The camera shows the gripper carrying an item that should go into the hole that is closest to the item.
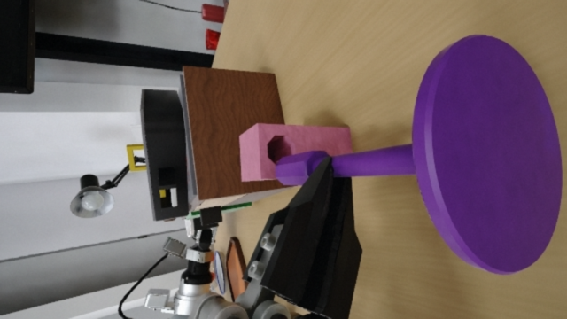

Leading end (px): (287, 170)
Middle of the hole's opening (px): (281, 150)
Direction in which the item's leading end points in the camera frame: [-0.41, 0.08, 0.91]
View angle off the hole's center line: 27°
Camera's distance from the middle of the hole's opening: 17.0 cm
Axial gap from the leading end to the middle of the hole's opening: 10.2 mm
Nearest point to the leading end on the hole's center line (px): (288, 148)
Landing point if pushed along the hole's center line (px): (280, 171)
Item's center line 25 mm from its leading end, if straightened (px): (307, 168)
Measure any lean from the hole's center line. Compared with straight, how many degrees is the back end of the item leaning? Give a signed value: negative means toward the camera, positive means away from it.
-2°
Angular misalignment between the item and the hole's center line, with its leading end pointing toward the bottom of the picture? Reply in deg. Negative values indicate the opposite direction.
-1
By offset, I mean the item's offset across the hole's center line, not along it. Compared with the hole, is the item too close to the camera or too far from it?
Too close
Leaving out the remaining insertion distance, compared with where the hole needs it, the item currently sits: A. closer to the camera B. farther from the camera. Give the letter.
A
